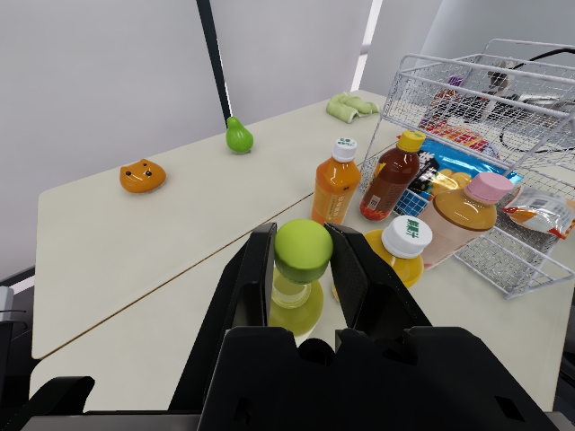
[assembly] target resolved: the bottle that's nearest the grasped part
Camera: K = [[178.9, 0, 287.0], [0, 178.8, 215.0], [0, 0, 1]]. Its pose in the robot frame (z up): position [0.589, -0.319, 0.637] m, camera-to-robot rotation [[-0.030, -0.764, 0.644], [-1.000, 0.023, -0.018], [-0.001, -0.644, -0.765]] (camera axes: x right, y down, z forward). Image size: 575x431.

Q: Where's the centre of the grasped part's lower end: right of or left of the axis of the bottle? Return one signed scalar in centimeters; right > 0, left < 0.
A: 0.57

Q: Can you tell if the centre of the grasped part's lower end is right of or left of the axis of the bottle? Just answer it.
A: right

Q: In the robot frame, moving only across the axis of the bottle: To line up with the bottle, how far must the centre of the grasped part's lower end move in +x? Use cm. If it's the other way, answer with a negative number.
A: -0.01

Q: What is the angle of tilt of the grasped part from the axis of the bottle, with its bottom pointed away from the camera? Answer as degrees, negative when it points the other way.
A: 0.2

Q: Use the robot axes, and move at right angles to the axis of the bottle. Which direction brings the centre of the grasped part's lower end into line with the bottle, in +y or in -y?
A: +y

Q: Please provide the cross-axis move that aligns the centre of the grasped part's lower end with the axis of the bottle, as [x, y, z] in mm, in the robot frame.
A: [-0.1, 5.8, 0.0]

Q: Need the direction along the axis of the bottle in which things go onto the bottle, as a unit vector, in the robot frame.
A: [0.00, 0.00, -1.00]

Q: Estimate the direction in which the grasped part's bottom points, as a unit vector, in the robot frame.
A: [0.00, 0.01, -1.00]

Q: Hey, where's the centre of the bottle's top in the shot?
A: (290, 276)

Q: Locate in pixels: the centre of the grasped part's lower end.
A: (300, 258)

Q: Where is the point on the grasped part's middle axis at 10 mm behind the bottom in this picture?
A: (302, 249)

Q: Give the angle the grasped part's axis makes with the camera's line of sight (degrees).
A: 26.9

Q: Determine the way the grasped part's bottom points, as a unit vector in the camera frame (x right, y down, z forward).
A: [-0.01, 0.64, 0.77]

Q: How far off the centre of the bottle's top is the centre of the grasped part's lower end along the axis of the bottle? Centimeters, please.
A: 2.58 cm

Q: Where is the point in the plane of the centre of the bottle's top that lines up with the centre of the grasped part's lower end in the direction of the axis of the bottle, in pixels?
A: (298, 276)
